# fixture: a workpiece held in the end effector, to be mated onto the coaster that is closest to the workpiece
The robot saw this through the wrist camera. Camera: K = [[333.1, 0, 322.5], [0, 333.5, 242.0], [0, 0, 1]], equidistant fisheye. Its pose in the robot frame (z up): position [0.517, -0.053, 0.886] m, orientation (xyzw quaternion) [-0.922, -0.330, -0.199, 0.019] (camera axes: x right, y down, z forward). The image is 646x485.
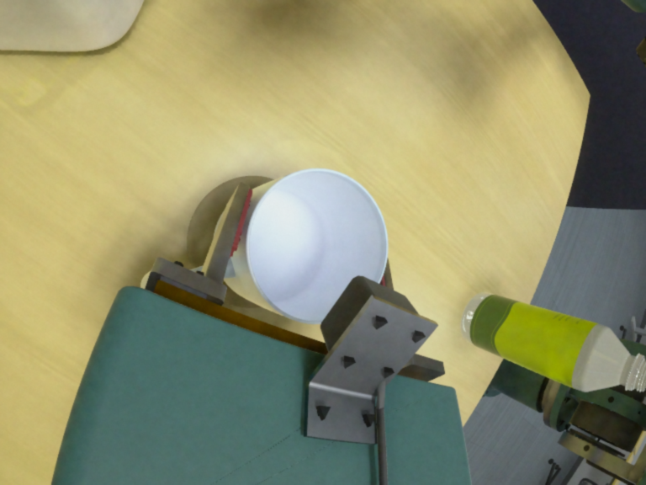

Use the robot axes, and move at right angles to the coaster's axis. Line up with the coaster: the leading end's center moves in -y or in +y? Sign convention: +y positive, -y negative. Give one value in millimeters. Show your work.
Move right ≈ -11.2 mm, along [0.76, 0.65, 0.00]
Move down in the image ≈ -1.7 mm, along [0.65, -0.76, 0.00]
y: -11.2 × 0.65 + -1.7 × -0.76 = -6.0 mm
So: -6.0

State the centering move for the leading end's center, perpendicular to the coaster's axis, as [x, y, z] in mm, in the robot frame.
[-9.6, -5.9, 0.0]

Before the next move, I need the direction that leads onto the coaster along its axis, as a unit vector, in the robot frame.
[0.00, 0.00, -1.00]

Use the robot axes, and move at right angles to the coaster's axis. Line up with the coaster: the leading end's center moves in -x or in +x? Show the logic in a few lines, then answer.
Move right ≈ -11.2 mm, along [0.76, 0.65, 0.00]
Move down in the image ≈ -1.7 mm, along [0.65, -0.76, 0.00]
x: -11.2 × 0.76 + -1.7 × 0.65 = -9.6 mm
So: -x

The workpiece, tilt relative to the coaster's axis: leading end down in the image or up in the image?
down

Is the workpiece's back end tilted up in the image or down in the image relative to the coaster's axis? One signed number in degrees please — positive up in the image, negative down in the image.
6

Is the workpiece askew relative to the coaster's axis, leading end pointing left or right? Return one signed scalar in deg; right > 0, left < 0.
-3

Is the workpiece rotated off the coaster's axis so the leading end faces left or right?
left

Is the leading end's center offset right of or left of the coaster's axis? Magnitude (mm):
11.2 mm right

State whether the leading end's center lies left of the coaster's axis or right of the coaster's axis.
right
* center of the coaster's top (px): (254, 243)
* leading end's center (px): (270, 245)
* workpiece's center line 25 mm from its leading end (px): (281, 245)
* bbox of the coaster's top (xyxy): [187, 175, 316, 307]
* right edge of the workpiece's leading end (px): (323, 243)
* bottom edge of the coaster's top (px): (256, 308)

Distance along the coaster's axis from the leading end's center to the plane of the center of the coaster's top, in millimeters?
Unclear when looking along the axis: about 0 to 16 mm. A look from the side would settle it.
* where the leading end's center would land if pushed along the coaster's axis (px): (268, 244)
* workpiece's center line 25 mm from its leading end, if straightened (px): (279, 249)
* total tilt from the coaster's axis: 7°
